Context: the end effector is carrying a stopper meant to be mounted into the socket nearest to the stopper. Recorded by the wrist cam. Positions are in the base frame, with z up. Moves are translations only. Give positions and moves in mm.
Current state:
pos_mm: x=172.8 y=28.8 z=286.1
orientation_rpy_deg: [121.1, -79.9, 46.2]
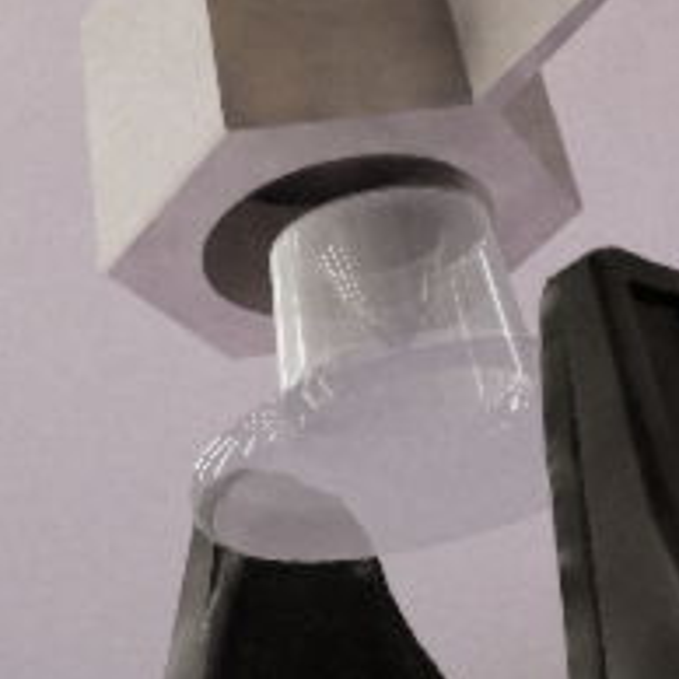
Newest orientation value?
[121.1, -79.9, 46.2]
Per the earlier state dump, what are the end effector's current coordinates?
x=172.8 y=28.8 z=286.1
